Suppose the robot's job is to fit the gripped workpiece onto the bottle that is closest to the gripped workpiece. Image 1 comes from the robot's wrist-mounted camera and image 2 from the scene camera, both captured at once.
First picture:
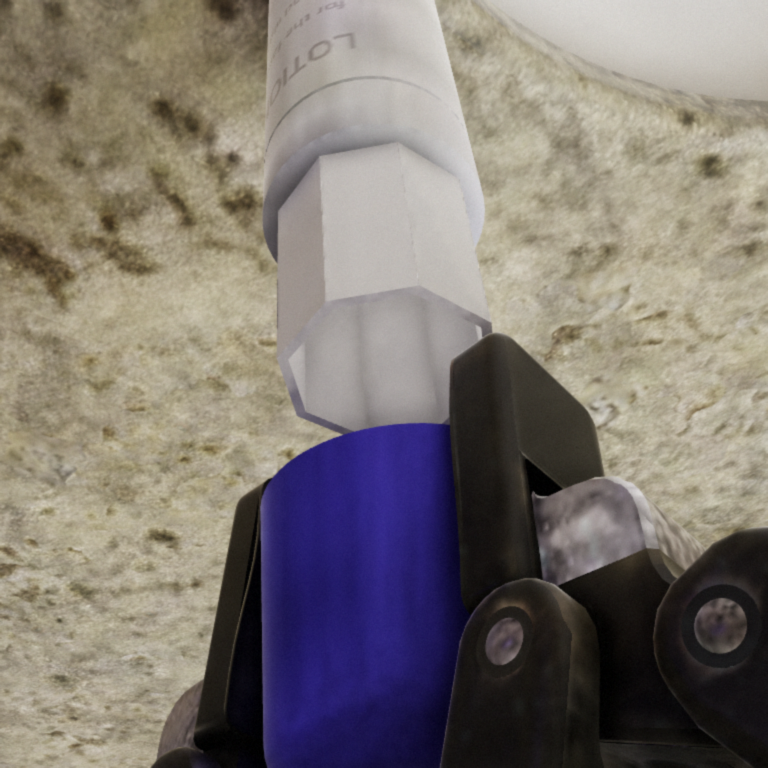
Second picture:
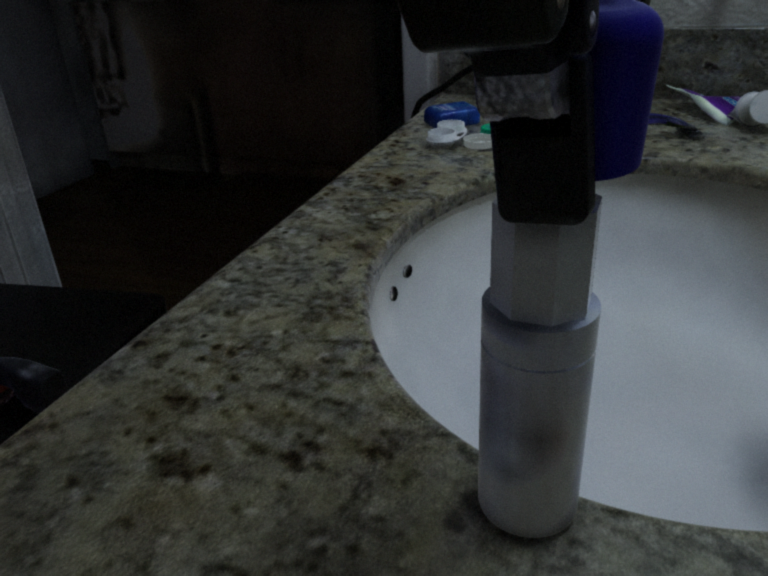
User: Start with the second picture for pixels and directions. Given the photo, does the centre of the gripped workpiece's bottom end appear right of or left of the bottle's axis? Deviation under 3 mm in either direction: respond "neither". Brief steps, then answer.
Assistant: Leading end at (567, 153), bottle at (547, 199)
Gap along the axis ≈ 15.6 mm
Pushed straight on, it lands at (563, 210)
Its miss has a component of 16.0 px right
Scale that way ≈ 3.76 px/mm
Offset = 16.0 / 3.76 = 4.3 mm
Answer: right
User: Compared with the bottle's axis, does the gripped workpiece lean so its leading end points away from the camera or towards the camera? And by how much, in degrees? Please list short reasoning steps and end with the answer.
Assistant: If it were straight, the gripped workpiece would be seen about 73° from end-on
It's seen about 69° from end-on
Its back end leans 73 - 69 = 4° towards the camera, so its leading end points away from the camera
Answer: away, 4 degrees
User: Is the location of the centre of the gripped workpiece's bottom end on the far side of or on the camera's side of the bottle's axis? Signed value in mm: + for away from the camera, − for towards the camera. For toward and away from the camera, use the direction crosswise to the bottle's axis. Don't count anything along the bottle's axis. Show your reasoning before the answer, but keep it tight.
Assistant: The second picture: leading end at (567, 153), bottle at (547, 199)
The first picture: leading end at (400, 506), bottle at (391, 372)
Let g be the gap along the axis, d the offset away from the second picture's camera, and s the offset to the right in the second picture
s ≈ 4.3 mm
In the second picture it looks 11.8 mm out along the axis: 0.94 g + 0.35 d = 11.8
In the first picture it looks 17.4 mm out along the axis: 0.71 g - 0.59 d + 0.38 s = 17.4
Solving: g = 15.5 mm, d = -8.0 mm
Answer: -8.0
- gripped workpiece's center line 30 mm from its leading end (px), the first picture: (426, 742)
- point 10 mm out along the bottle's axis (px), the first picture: (397, 428)
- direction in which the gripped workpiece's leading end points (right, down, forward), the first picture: [-0.08, -0.77, 0.63]
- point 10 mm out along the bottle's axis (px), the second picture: (550, 164)
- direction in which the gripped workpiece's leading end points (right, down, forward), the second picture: [0.02, 0.84, 0.54]
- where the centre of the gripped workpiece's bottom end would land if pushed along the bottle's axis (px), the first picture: (391, 416)
